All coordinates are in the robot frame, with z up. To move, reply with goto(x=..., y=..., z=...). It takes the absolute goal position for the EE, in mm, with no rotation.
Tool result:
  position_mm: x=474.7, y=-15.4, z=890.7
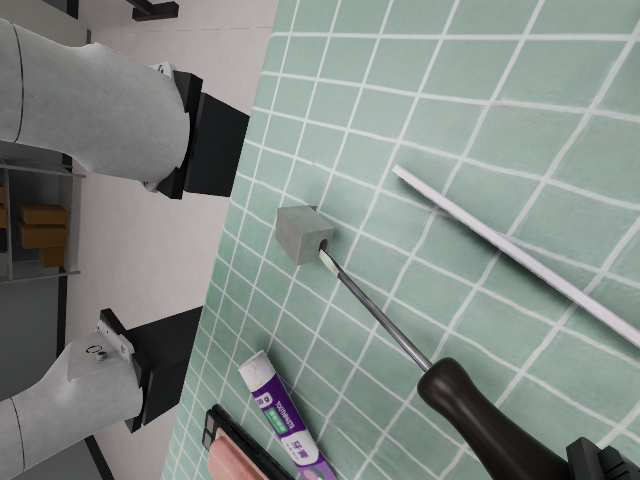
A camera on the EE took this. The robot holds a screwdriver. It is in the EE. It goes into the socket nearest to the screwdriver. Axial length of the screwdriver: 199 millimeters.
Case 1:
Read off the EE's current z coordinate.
890.7 mm
